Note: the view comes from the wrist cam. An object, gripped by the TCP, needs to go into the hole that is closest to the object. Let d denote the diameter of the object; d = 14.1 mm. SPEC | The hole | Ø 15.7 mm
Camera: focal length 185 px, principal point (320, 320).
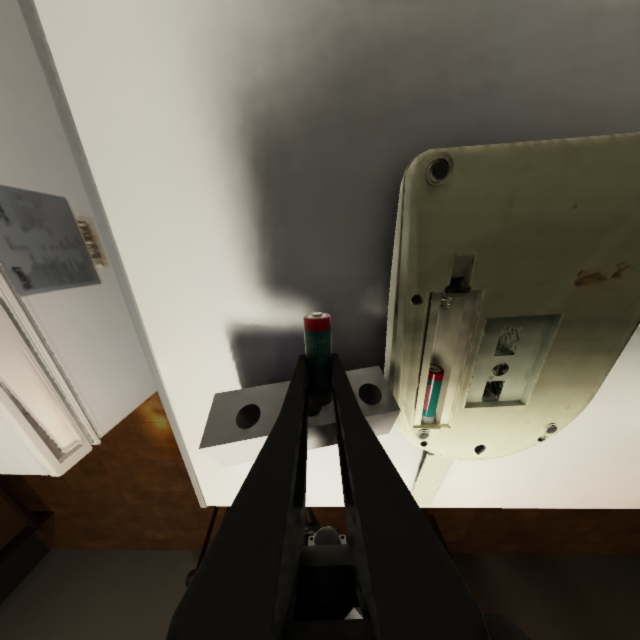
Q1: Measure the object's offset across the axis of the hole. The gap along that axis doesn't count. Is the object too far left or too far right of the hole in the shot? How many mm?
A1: Right, 6.7 mm

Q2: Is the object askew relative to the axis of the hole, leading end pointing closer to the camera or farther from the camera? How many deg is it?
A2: Closer, 24°

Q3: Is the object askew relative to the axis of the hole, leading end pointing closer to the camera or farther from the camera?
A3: Closer

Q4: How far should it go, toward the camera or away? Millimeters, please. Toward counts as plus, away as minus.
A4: -7.2 mm

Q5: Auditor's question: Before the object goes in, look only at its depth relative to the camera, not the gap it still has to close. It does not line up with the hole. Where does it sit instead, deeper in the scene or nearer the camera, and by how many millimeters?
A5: Nearer the camera, 7.2 mm

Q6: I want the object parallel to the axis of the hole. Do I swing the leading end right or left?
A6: Right

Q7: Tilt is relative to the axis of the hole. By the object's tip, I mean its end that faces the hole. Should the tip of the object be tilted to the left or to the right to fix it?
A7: The tip should be tilted to the right.

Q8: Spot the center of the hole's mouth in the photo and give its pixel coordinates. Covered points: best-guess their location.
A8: (311, 404)

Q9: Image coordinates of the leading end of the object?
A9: (321, 398)

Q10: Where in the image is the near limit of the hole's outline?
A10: (312, 416)

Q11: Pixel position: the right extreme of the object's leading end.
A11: (333, 396)

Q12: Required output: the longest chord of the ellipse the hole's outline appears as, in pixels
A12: 24 px

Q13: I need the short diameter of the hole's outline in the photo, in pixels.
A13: 22 px

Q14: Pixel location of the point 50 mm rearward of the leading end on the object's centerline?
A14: (316, 314)

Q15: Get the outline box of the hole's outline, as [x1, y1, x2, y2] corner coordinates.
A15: [299, 393, 322, 416]

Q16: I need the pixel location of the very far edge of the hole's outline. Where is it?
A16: (309, 393)

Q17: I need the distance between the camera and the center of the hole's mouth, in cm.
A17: 13.7 cm

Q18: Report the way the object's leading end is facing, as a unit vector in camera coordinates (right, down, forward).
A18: [0.04, 0.96, 0.28]

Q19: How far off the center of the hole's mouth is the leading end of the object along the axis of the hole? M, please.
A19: 0.0207 m

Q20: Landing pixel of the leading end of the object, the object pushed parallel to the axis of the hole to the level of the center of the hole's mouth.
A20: (322, 413)

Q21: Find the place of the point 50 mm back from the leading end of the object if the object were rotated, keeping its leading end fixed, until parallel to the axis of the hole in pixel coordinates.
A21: (315, 337)
